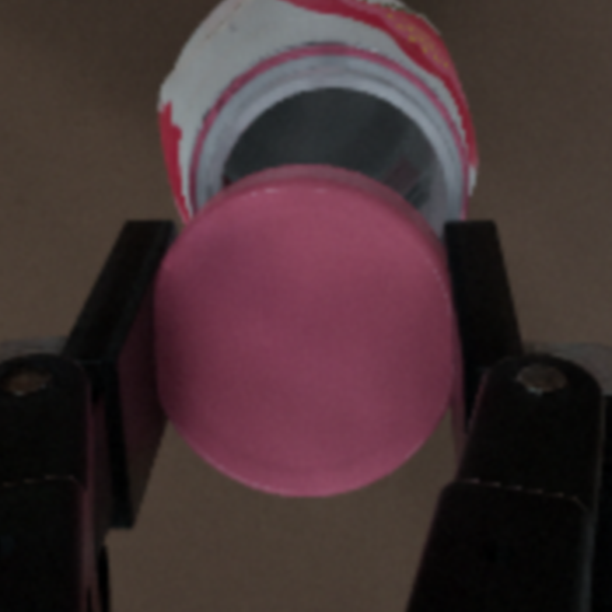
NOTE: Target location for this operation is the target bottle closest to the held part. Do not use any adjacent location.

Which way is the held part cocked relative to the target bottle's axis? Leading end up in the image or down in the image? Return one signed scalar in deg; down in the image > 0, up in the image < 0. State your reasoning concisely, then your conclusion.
Leading end at (308, 315)
10 mm back along its center line: (303, 335)
If it were straight, that would be at (309, 338)
The difference has a component of 2.1 px up in the image
At about 7.98 px/mm, that's 2.1 / 7.98 = 0.3 mm
Its rear end leans asin(0.3 / 10) = 2° that way, so its leading end points down in the image
Final answer: 2

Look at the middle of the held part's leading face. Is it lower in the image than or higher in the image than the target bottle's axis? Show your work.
Leading end at (308, 315), target bottle at (333, 201)
Gap along the axis ≈ 2.4 mm
Pushed straight on, it lands at (307, 310)
Its miss has a component of 108.9 px down in the image
Scale that way ≈ 7.4 px/mm
Offset = 108.9 / 7.4 = 14.7 mm
Final answer: lower

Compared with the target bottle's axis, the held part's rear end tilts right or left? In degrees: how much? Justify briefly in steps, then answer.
Leading end at (308, 315)
10 mm back along its center line: (303, 335)
If it were straight, that would be at (309, 338)
The difference has a component of 6.9 px left
At about 8.06 px/mm, that's 6.9 / 8.06 = 0.9 mm
Its rear end leans asin(0.9 / 10) = 5° that way, so its leading end points right
Final answer: 5 degrees left
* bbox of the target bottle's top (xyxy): [204, 72, 462, 329]
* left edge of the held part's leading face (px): (157, 313)
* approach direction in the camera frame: [-0.02, -0.03, 1.00]
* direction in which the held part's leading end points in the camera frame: [0.06, -0.01, 1.00]
